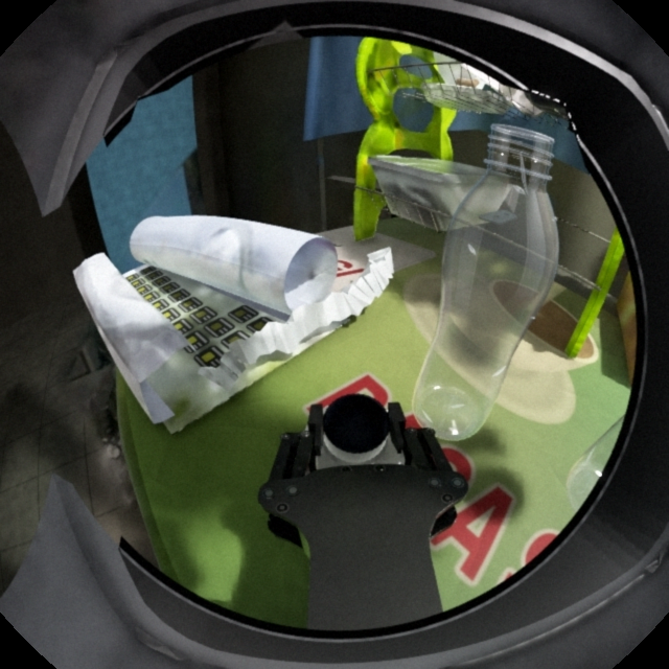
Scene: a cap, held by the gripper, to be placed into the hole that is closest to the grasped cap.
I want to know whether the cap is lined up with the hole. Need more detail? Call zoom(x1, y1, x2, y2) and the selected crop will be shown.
zoom(300, 370, 430, 500)
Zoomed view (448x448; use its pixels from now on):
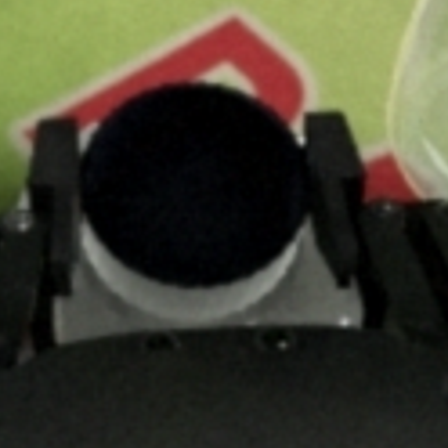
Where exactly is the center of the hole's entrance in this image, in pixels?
[189, 235]
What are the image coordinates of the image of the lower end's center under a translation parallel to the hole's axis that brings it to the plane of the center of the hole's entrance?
[188, 239]
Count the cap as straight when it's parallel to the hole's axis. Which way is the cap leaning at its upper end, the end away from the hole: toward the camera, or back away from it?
Toward the camera
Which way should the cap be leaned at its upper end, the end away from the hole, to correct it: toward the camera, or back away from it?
Back away from it
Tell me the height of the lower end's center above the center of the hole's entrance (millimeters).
5.9 mm
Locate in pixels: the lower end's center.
[189, 222]
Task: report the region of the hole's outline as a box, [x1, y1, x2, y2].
[74, 145, 303, 336]
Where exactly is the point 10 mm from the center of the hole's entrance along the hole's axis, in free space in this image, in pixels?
[192, 206]
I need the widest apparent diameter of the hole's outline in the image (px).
229 px
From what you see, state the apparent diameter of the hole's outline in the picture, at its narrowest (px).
189 px
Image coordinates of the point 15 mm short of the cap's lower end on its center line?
[194, 188]
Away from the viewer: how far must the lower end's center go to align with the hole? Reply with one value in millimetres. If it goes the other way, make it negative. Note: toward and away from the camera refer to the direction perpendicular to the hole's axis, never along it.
0.8
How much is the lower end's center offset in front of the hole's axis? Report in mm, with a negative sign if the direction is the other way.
0.8
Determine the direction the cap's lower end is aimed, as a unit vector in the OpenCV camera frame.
[0.01, 0.68, 0.74]
